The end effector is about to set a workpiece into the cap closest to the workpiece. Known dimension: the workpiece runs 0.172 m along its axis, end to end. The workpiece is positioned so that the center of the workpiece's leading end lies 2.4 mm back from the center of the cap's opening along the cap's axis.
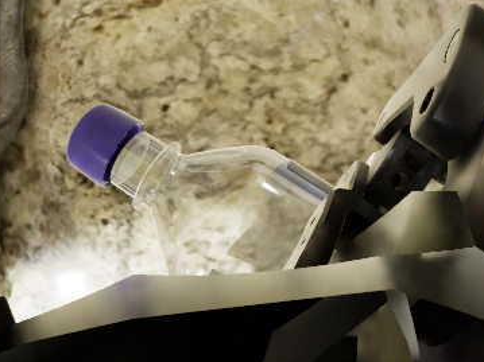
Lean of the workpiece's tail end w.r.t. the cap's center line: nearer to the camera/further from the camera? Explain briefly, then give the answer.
If it were straight, the workpiece would be seen about 78° from end-on
It's seen about 71° from end-on
Its tail end leans 78 - 71 = 7° nearer to the camera, so its leading end points further from the camera
Answer: Nearer
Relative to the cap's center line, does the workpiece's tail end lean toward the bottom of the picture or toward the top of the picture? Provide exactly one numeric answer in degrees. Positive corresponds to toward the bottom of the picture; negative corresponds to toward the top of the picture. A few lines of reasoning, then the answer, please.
Leading end at (129, 158)
50 mm back along its center line: (234, 224)
If it were straight, that would be at (235, 219)
The difference has a component of 4.5 px toward the bottom of the picture
At about 2.55 px/mm, that's 4.5 / 2.55 = 1.8 mm
Its tail end leans asin(1.8 / 50) = 2° that way, so its leading end points toward the top of the picture
Answer: 2
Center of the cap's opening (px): (123, 155)
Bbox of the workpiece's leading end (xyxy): [110, 131, 147, 183]
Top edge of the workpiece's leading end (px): (146, 132)
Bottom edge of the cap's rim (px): (105, 185)
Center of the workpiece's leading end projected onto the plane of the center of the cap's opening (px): (124, 155)
